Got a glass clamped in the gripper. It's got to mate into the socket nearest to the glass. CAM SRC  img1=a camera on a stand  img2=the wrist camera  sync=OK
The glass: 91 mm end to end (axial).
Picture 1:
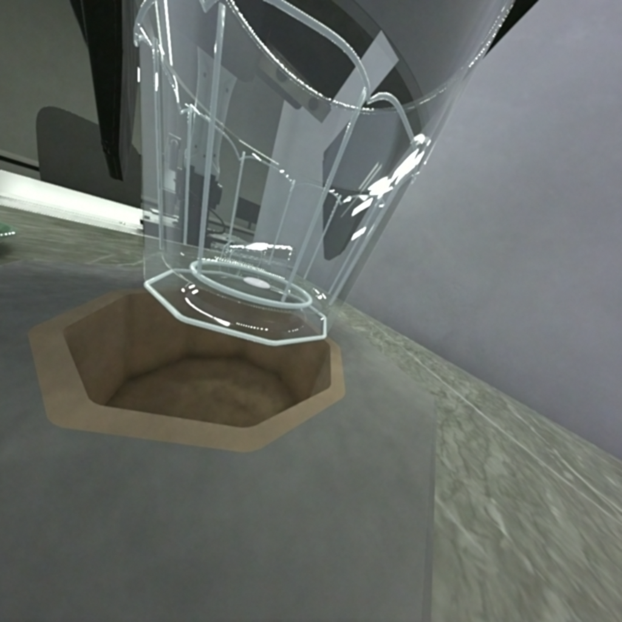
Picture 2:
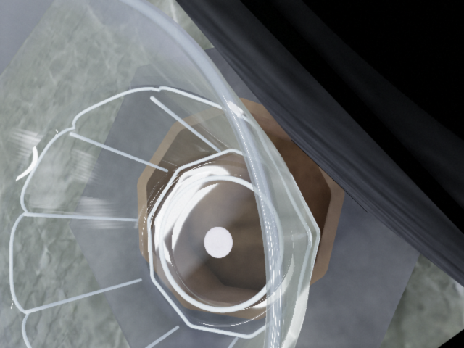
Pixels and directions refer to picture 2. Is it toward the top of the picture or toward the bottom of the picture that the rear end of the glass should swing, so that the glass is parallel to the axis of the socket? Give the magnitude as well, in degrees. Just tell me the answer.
Up, 2°
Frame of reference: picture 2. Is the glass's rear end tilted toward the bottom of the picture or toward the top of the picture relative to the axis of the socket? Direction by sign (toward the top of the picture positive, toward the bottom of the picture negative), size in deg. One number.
-2
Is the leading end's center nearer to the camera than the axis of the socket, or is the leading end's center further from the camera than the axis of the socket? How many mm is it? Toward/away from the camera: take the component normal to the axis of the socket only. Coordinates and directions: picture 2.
Nearer, 2.7 mm
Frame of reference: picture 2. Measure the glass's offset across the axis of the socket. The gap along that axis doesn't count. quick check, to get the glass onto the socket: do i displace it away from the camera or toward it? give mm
away from the camera, 2.7 mm
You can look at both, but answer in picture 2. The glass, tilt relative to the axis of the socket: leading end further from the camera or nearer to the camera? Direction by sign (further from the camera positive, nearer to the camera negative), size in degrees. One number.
-1
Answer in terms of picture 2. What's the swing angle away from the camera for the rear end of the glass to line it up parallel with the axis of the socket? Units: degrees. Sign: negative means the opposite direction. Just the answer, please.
-1
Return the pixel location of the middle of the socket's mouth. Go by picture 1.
[233, 329]
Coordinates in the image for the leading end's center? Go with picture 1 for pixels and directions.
[251, 302]
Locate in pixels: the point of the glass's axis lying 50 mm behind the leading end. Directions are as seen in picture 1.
[292, 158]
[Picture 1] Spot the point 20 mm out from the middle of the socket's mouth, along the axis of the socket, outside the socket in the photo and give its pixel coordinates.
[245, 272]
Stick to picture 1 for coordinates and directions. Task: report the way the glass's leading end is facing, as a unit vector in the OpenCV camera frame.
[-0.34, 0.90, 0.27]
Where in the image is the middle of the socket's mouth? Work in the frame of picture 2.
[229, 205]
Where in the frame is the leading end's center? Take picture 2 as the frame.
[227, 241]
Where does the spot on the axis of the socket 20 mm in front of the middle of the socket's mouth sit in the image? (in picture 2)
[208, 200]
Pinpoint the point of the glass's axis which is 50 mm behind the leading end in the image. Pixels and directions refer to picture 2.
[146, 251]
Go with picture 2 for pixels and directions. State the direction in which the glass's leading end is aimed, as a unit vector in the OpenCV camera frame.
[0.35, 0.11, 0.93]
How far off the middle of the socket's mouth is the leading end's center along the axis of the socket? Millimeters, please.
6.4 mm
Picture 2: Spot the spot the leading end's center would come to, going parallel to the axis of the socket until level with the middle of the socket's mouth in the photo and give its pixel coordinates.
[233, 241]
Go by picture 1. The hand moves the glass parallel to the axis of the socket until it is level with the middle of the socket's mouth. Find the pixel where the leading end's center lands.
[248, 316]
